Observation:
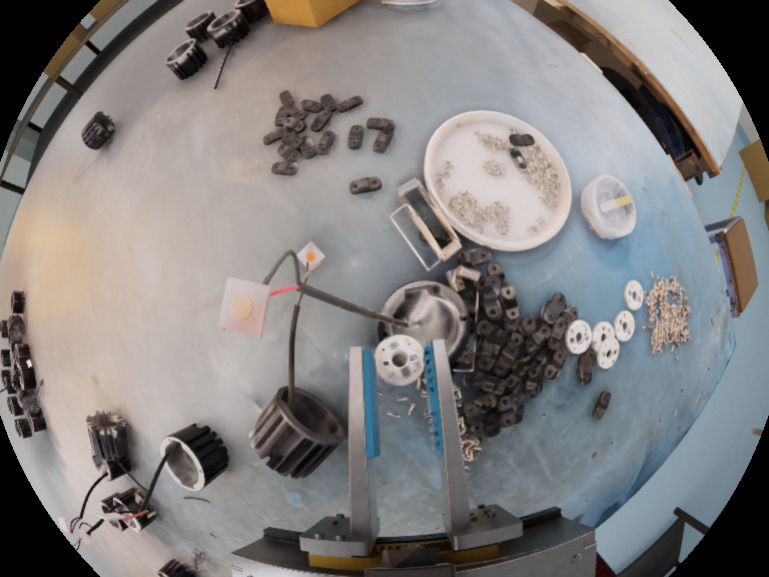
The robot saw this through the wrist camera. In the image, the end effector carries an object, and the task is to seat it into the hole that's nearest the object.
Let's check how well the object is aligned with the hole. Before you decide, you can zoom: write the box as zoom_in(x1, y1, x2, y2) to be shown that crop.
zoom_in(290, 250, 520, 480)
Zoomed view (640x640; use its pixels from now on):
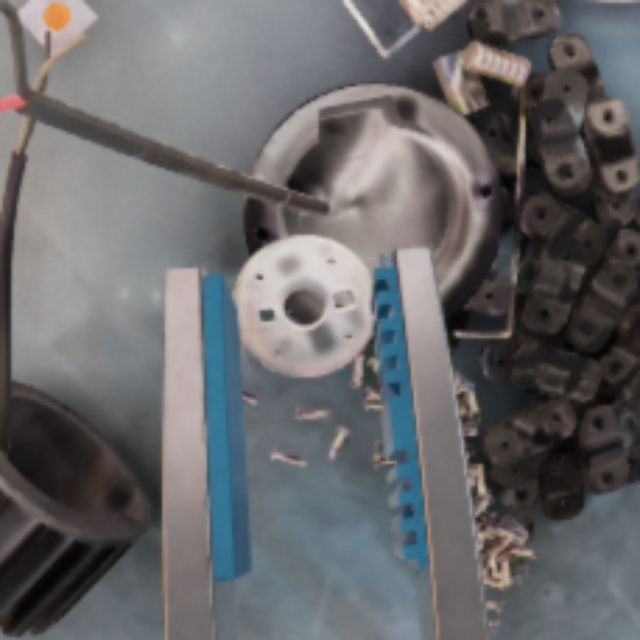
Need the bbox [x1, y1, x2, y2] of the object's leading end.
[232, 235, 375, 372]
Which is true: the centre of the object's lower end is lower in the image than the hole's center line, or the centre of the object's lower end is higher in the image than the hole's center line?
lower
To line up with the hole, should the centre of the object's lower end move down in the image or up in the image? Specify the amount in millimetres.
15.8 mm up
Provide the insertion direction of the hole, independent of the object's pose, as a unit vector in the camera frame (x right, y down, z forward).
[0.06, 0.09, 0.99]
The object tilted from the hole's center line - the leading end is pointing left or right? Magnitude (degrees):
Can't tell exactly from this view: probably between 17 deg left and 28 deg right. I'd look again from closer, or from another side.
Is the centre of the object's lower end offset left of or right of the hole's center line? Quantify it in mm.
13.5 mm left
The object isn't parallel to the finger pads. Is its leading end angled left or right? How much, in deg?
Unclear from this view: probably between 8 deg left and 33 deg right. I'd look again from closer, or from another side.
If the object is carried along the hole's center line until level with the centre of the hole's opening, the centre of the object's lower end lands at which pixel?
(304, 296)
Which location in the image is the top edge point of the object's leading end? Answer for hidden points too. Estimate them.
(304, 235)
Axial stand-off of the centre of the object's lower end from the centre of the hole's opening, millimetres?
Hard to tell from nearly end-on: about 1 to 17 mm. A look from the side would settle it.
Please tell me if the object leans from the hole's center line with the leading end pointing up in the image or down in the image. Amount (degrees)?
Can't tell exactly from this view: probably between 17 deg up and 28 deg down. I'd look again from closer, or from another side.
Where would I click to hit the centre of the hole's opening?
(375, 214)
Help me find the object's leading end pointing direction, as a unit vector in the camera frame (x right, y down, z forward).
[0.05, -0.02, 1.00]
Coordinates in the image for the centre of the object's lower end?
(304, 305)
